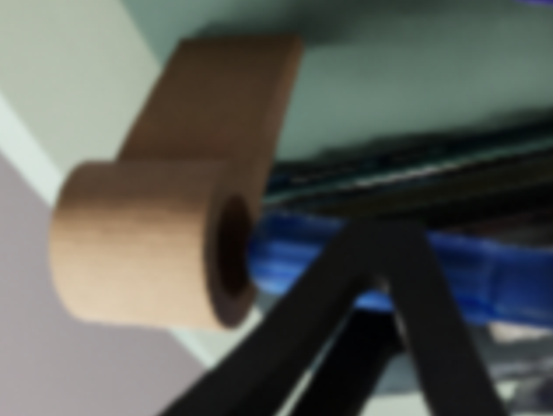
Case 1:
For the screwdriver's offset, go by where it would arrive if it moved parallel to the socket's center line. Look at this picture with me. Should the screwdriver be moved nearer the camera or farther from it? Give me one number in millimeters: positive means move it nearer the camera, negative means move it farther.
+4.7 mm

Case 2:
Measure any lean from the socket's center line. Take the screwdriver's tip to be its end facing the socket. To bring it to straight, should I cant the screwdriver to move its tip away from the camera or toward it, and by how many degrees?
Tip toward the camera, 5°

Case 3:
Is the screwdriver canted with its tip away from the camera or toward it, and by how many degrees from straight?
Tip away from the camera, 5°

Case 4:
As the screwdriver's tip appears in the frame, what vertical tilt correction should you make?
Tip tilted down
